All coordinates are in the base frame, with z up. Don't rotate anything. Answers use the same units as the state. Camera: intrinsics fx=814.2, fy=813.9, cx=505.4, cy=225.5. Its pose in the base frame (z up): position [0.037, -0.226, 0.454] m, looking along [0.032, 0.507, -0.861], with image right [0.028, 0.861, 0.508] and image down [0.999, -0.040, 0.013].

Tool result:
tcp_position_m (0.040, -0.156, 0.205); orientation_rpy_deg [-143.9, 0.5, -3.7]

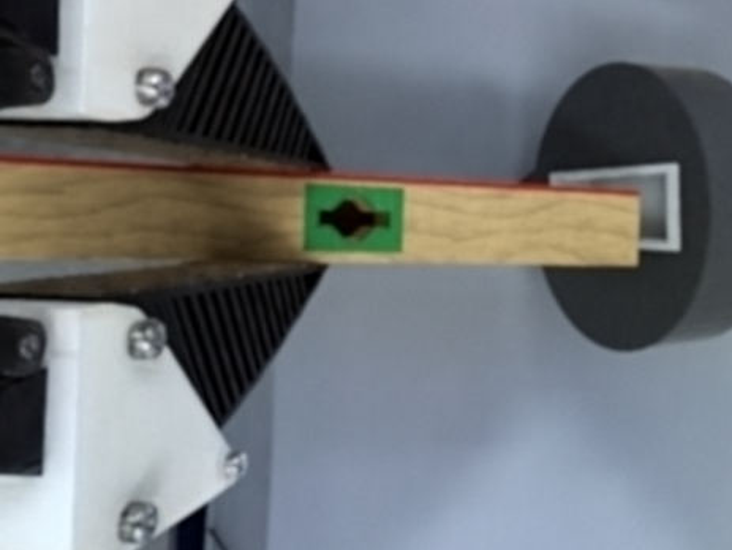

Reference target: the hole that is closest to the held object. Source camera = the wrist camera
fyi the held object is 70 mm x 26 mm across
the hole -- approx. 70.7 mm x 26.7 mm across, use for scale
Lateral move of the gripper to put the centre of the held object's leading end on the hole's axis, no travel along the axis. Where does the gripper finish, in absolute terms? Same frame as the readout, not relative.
(0.033, -0.156, 0.198)
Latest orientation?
[-143.9, 0.5, -3.7]
